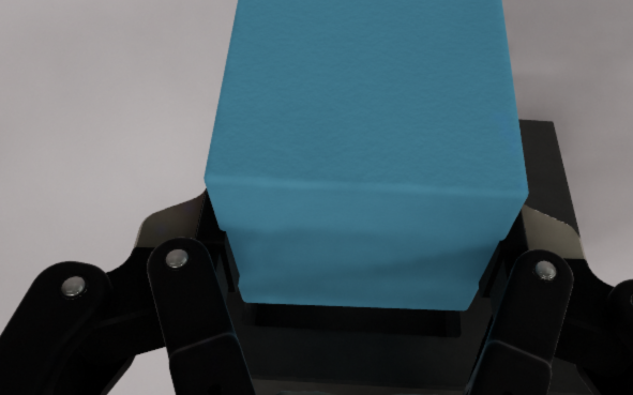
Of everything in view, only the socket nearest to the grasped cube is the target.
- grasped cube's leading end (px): [359, 209]
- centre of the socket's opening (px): [356, 240]
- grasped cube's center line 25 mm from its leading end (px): [363, 160]
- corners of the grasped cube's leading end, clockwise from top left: [266, 122], [455, 131], [468, 312], [242, 304]
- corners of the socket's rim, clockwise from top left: [271, 161], [450, 173], [461, 338], [240, 324]
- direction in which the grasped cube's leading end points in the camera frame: [-0.06, 0.52, 0.85]
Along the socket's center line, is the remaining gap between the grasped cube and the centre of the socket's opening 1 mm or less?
no
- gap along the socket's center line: 20.4 mm
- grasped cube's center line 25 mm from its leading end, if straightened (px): [363, 149]
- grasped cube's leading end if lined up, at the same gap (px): [359, 200]
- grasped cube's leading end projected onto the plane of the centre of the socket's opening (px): [356, 250]
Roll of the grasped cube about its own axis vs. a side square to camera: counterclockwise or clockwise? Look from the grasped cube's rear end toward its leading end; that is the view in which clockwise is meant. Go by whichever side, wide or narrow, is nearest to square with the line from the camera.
counterclockwise
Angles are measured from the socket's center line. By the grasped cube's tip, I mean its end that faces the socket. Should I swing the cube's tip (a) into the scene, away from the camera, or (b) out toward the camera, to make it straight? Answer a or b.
b
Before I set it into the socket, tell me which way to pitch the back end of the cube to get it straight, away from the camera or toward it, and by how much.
Away from the camera by 9°
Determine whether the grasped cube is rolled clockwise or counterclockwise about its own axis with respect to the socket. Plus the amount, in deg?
1° counterclockwise
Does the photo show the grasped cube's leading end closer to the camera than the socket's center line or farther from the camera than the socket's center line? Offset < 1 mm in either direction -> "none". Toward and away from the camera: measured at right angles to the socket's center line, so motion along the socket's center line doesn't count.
closer
